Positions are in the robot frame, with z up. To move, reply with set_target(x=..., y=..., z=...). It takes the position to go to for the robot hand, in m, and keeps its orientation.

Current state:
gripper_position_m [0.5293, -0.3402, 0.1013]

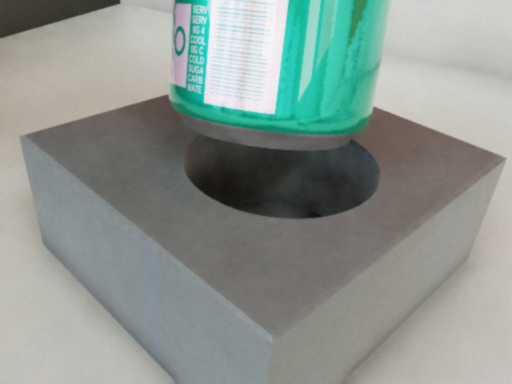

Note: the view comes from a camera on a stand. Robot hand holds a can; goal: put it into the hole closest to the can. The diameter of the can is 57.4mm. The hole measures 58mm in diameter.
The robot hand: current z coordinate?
0.1013
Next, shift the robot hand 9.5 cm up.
set_target(x=0.5293, y=-0.3402, z=0.1963)
